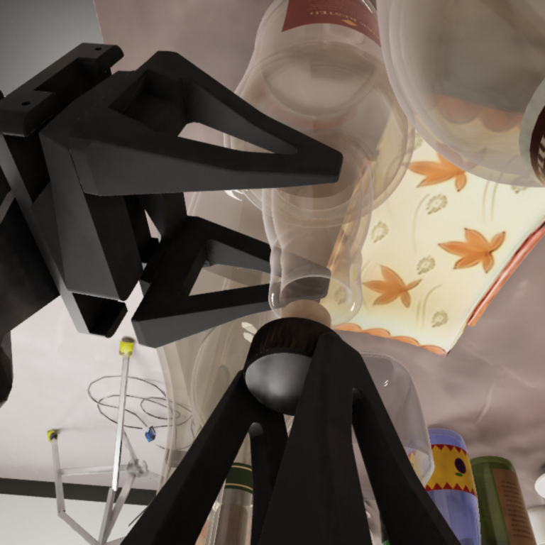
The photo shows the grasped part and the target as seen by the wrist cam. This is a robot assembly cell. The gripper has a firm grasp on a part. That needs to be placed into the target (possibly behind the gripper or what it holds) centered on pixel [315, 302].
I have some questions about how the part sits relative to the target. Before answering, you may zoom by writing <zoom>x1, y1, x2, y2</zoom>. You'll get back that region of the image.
<zoom>190, 250, 410, 470</zoom>
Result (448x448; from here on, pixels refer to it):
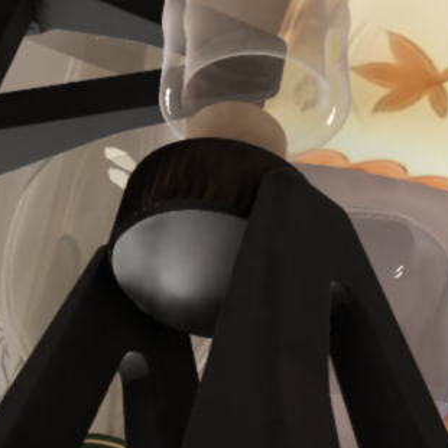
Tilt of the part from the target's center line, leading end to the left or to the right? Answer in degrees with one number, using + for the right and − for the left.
6
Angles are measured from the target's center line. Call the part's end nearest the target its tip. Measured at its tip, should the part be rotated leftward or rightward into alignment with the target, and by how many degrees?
Leftward, 6°
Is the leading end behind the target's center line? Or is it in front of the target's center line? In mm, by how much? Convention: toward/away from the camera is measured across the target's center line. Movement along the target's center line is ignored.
0 mm
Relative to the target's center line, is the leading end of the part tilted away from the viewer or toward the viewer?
Away
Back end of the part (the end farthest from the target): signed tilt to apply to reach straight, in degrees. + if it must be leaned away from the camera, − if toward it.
6°
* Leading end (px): (237, 135)
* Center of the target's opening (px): (254, 107)
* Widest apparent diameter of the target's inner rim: 147 px
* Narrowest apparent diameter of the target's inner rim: 98 px
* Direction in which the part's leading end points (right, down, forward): [0.19, -0.61, 0.77]
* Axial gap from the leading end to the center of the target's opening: 6 mm
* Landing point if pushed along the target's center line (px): (238, 105)
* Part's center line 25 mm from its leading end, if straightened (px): (232, 278)
